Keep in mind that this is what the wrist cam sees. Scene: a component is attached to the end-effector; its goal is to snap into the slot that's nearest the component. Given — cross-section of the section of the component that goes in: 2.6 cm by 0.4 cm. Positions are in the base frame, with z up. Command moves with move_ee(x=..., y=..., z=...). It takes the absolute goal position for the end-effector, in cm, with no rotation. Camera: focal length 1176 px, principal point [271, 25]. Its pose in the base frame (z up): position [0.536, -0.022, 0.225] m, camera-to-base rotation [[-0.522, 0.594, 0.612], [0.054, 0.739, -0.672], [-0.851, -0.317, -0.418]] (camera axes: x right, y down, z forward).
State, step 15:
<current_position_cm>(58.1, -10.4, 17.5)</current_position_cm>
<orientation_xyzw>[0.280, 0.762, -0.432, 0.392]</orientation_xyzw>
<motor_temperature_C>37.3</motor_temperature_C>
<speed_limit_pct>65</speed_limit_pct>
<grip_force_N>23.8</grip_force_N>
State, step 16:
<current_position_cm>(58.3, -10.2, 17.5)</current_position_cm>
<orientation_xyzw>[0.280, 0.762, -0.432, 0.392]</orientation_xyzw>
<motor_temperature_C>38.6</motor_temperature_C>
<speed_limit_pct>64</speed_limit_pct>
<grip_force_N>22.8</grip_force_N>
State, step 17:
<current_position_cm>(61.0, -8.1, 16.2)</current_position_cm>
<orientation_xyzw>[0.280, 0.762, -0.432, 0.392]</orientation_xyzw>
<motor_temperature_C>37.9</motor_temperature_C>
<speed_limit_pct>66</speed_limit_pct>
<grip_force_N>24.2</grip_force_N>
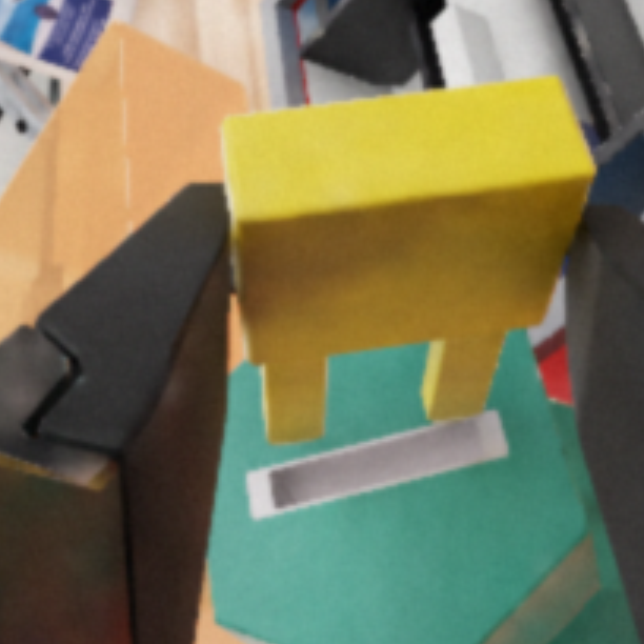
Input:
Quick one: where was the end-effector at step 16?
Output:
(58.3, -10.2, 17.5)

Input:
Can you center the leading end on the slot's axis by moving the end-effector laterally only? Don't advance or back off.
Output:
move_ee(x=61.1, y=-7.8, z=16.2)

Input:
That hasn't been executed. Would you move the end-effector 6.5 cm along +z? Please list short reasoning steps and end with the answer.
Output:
Now at (61.0, -8.1, 16.2)
Move by (0.0, 0.0, 6.5)
x: 61.0 + 0.0 = 61.0
y: -8.1 + 0.0 = -8.1
z: 16.2 + 6.5 = 22.7
Answer: move_ee(x=61.0, y=-8.1, z=22.7)
